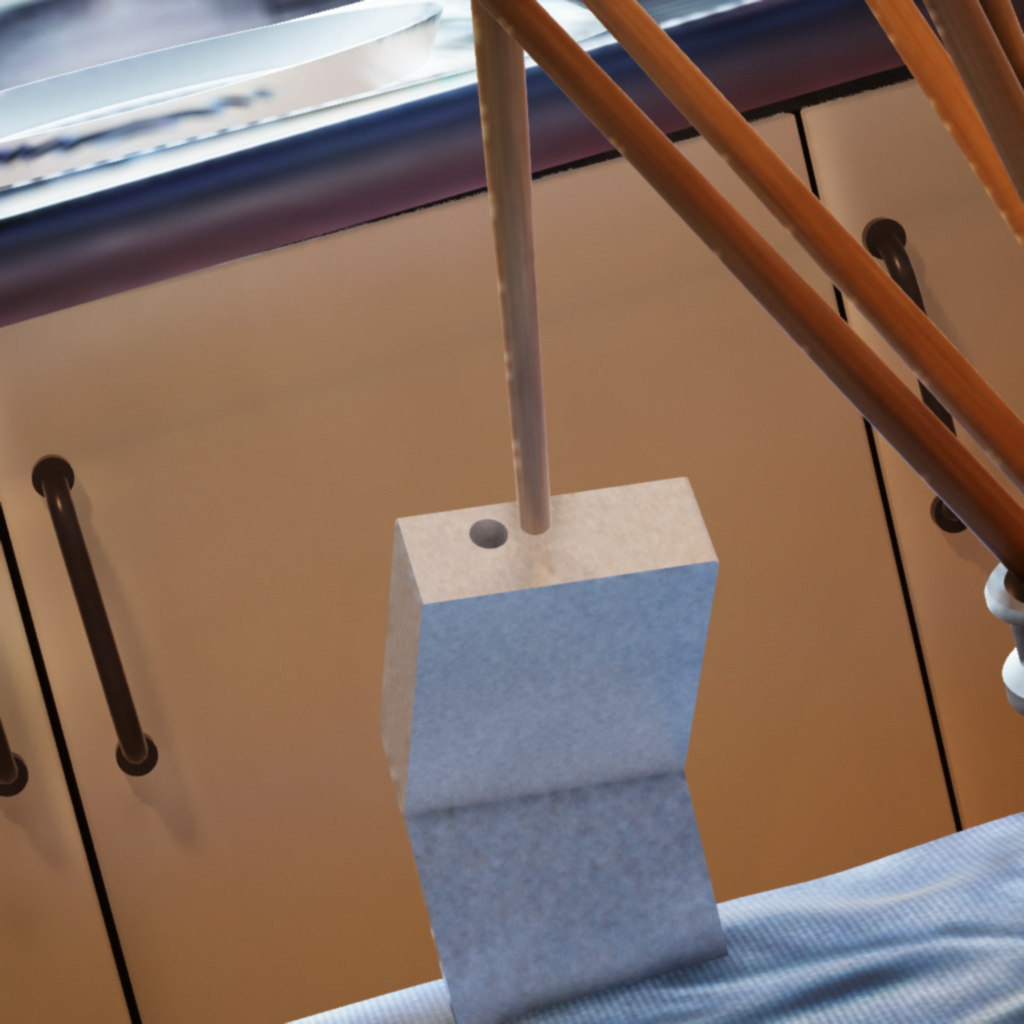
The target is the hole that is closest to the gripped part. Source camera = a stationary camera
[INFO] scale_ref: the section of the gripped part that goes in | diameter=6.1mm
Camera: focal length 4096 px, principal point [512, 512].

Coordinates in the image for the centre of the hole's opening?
[488, 533]
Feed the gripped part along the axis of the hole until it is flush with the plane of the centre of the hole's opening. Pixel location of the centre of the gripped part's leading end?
[533, 544]
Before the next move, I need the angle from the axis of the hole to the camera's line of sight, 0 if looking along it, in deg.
41
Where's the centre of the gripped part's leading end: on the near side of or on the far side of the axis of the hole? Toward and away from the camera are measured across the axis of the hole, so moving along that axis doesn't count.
Near side
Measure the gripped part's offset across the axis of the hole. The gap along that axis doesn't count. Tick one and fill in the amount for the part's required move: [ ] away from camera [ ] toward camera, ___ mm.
Away from camera, 1.2 mm
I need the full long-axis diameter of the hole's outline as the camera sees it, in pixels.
39
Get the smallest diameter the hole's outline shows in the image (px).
30
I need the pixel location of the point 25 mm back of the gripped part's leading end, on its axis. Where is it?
[527, 423]
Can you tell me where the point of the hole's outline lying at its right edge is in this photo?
[508, 536]
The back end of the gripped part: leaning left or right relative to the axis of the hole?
Left
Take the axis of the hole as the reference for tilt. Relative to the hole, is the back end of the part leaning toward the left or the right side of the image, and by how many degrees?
Toward the left side, 8 degrees
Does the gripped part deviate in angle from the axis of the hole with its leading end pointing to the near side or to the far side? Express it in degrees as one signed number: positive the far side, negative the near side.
-4
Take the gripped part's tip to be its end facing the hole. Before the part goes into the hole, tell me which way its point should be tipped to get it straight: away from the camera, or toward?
Away
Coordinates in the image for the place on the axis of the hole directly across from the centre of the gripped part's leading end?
[490, 517]
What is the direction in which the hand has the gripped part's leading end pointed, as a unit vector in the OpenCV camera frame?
[0.06, 0.72, 0.69]
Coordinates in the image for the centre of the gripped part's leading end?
[535, 528]
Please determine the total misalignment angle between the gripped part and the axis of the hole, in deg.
9
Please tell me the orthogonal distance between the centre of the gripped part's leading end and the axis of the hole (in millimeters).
8.2
